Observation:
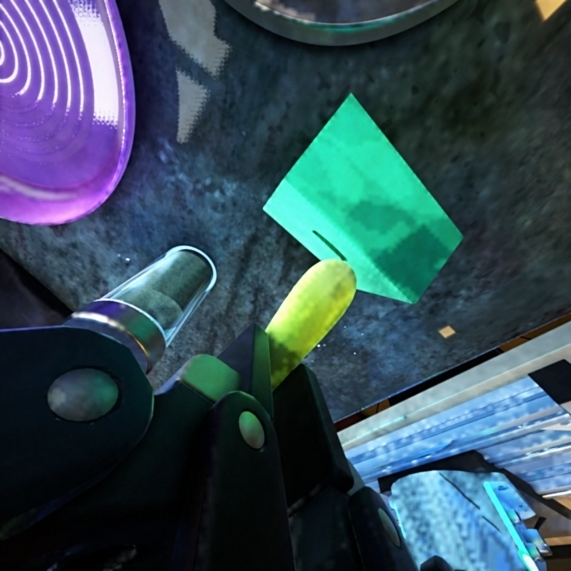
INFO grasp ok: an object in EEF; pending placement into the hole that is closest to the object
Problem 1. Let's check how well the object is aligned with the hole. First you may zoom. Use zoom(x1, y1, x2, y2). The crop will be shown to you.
zoom(260, 160, 490, 390)
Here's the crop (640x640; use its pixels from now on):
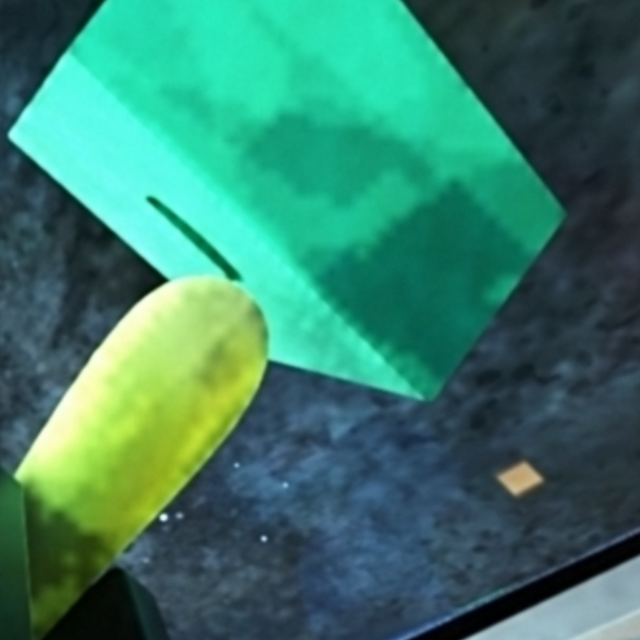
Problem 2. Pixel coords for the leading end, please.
[243, 293]
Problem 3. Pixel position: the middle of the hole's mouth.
[197, 240]
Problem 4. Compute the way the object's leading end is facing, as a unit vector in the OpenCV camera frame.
[0.61, -0.78, 0.15]
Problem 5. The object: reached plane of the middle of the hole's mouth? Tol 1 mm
No
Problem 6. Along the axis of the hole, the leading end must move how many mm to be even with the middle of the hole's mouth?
8.1 mm
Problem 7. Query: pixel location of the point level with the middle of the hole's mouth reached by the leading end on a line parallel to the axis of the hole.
[277, 248]
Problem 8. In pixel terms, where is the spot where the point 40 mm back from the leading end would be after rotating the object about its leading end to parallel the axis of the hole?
[68, 526]
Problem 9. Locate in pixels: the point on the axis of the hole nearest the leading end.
[169, 277]
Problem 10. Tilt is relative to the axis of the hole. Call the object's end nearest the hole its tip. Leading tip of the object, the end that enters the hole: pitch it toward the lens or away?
Toward the lens
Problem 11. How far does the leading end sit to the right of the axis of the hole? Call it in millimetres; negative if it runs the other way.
+10.4
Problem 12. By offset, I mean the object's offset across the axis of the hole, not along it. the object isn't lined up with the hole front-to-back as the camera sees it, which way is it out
forward, toward the camera
